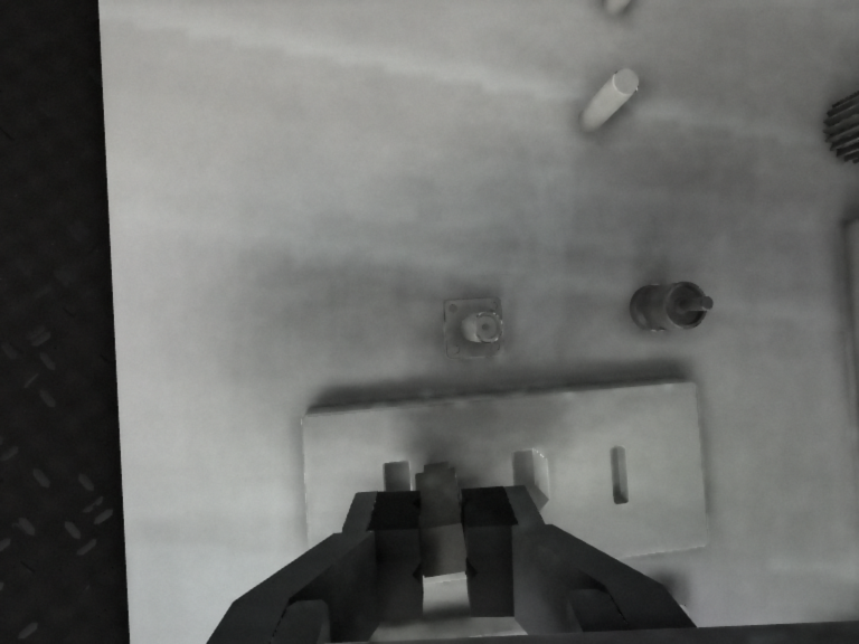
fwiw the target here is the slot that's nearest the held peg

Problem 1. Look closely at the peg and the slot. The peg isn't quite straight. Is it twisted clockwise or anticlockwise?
anticlockwise

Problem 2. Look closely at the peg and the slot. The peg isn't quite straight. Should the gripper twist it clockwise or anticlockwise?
clockwise

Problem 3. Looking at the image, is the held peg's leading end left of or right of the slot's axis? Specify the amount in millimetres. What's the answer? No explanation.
right, 11.5 mm

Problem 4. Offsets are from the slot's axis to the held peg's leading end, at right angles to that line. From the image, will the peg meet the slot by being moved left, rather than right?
Yes

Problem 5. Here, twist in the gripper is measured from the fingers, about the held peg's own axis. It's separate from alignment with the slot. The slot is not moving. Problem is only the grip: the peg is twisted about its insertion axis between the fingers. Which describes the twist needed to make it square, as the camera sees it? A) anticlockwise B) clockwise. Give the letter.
B

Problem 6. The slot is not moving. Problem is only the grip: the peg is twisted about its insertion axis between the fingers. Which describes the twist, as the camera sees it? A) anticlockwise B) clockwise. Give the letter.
A

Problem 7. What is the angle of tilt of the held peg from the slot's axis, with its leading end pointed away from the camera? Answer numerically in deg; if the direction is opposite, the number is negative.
2

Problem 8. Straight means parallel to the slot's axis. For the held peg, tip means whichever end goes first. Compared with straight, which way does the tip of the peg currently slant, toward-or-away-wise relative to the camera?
Away from the camera

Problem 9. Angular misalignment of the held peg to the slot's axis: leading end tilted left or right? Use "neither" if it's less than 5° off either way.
right

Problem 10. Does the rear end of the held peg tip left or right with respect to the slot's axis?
left

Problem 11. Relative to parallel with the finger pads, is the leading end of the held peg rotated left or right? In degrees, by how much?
right, 1°

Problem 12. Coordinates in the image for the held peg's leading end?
[441, 496]

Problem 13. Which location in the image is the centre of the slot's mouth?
[398, 497]

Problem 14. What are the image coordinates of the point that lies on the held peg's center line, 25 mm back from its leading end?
[443, 548]

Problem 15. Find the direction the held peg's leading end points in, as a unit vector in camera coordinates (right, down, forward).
[0.02, 0.04, 1.00]

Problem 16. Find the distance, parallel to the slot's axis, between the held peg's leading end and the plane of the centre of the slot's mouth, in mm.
1.9 mm

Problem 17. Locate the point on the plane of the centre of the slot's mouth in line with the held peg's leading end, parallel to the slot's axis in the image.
[440, 493]

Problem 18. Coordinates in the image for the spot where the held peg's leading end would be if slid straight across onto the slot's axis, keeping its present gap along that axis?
[398, 500]

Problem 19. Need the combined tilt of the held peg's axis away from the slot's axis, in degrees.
7°
